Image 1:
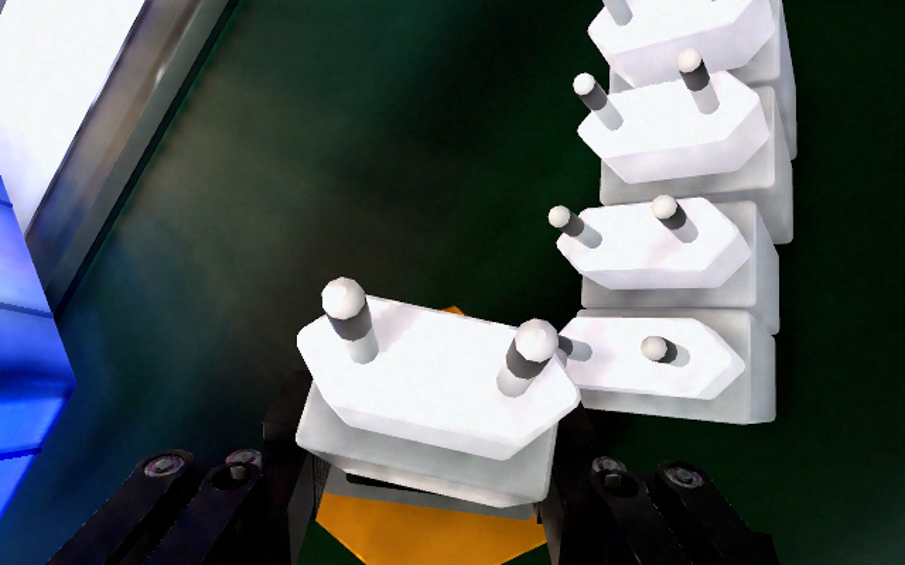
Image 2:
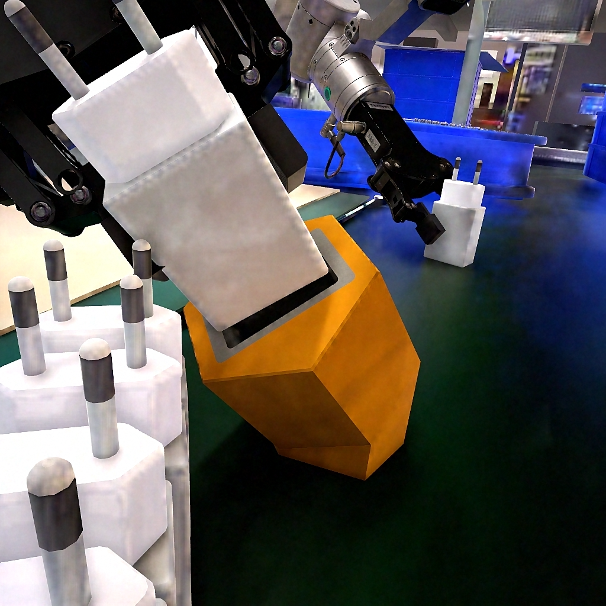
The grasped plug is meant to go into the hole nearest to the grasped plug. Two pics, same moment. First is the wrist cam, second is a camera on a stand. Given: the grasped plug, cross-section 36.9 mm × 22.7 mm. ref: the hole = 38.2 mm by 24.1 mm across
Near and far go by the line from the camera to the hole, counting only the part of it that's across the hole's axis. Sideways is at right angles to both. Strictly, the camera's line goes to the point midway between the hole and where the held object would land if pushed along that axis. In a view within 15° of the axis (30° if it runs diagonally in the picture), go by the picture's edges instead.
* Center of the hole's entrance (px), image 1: x=436, y=439
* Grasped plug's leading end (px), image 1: x=434, y=438
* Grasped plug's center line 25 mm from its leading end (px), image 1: x=435, y=420
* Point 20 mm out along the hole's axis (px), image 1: x=438, y=422
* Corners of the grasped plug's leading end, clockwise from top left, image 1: x=368, y=372, x=522, y=406, x=505, y=509, x=340, y=471
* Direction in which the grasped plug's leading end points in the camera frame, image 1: [-0.03, 0.38, 0.92]
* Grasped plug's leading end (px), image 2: x=266, y=281
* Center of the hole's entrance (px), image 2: x=271, y=291
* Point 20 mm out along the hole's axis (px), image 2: x=239, y=247
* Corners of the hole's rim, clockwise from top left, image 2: x=211, y=300, x=310, y=238, x=340, y=280, x=228, y=350
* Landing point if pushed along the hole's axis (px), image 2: x=272, y=289
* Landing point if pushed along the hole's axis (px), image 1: x=433, y=441
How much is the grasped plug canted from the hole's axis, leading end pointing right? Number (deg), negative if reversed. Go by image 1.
0.8
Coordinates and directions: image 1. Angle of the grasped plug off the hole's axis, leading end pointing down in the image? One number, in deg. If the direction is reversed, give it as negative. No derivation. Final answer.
-2.4
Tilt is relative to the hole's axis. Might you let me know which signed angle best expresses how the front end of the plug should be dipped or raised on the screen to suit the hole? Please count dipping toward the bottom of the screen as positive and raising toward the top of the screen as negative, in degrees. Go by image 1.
+2.4°
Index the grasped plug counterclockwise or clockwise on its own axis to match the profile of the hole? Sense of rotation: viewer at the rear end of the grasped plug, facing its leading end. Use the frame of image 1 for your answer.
Counterclockwise
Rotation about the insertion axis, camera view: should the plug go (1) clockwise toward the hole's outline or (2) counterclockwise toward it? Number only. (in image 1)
2
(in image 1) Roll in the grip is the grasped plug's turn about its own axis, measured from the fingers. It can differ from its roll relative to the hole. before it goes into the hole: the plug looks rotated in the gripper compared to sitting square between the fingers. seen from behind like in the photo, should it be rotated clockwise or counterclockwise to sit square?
counterclockwise
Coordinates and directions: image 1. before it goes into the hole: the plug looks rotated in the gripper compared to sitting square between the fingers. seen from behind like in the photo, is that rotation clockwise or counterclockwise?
clockwise
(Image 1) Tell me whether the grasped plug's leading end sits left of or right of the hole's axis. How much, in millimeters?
Left, 0.5 mm
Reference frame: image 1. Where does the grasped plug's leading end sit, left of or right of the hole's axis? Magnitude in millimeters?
Left, 0.5 mm
